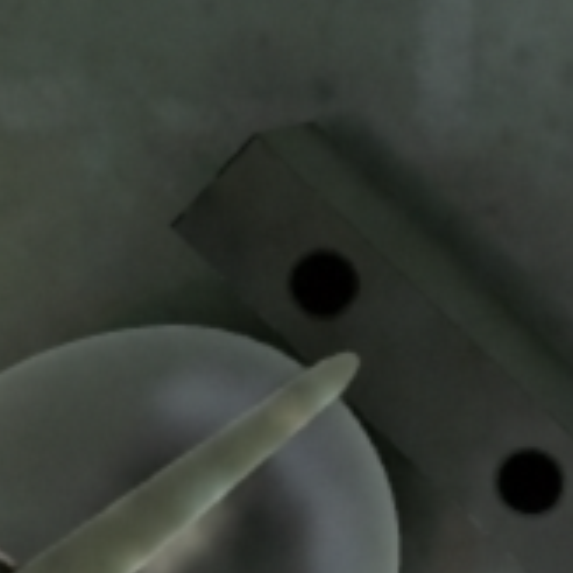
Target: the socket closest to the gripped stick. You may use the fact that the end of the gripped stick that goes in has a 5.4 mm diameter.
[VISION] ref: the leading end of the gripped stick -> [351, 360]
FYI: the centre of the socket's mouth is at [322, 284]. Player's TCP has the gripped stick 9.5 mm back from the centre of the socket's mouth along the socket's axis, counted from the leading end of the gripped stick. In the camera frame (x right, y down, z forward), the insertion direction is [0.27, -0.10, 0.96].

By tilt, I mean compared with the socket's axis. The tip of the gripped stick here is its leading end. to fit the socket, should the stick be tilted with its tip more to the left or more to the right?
left
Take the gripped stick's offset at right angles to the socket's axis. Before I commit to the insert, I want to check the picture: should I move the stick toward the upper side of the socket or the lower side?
Move it toward the upper side in the picture.
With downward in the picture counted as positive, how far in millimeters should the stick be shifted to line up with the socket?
-10.1 mm
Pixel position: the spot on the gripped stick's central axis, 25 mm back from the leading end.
[319, 385]
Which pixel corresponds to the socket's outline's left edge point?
[291, 283]
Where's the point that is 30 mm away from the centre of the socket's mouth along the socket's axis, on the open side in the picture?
[287, 309]
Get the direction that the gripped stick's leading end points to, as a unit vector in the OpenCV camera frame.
[0.30, -0.09, 0.95]
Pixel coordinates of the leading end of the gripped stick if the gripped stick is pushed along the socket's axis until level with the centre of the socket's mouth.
[360, 351]
